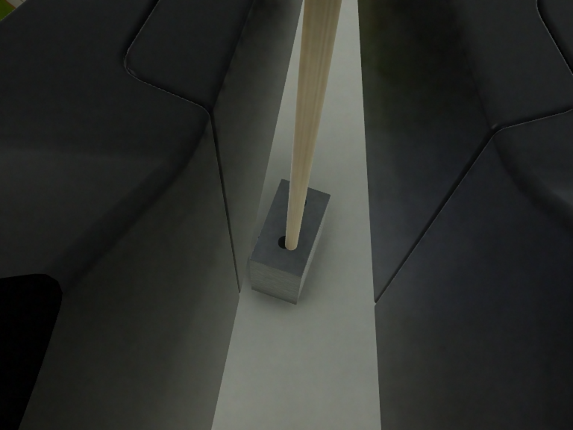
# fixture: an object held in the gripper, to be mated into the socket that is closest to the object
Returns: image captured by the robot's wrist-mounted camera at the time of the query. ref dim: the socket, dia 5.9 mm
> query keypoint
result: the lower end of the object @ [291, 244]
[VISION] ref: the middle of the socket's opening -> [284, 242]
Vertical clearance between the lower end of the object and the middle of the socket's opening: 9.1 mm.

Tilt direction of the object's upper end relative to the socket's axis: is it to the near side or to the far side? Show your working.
Leading end at [291, 244]
50 mm back along its center line: [295, 206]
If it were straight, that would be at [297, 192]
The difference has a component of 14.2 px to the near side
At about 2.75 px/mm, that's 14.2 / 2.75 = 5.2 mm
Its upper end leans asin(5.2 / 50) = 6° that way, so its leading end points to the far side
=> Near side

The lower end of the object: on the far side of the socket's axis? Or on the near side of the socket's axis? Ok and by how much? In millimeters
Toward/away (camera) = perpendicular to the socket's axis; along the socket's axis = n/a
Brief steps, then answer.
Leading end at [291, 244], socket at [284, 242]
Gap along the axis ≈ 9.1 mm
Pushed straight in, it lands at [290, 252]
Its miss has a component of 9.3 px to the near side
Scale that way ≈ 2.21 px/mm
Offset = 9.3 / 2.21 = 4.2 mm
=> Near side, 4.2 mm
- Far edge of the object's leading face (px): [291, 238]
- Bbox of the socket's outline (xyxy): [277, 235, 291, 248]
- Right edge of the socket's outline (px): [291, 243]
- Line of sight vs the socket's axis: 21 degrees
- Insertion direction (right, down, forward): [-0.03, 0.39, 0.92]
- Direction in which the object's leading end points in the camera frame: [-0.03, 0.30, 0.95]
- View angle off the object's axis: 15 degrees
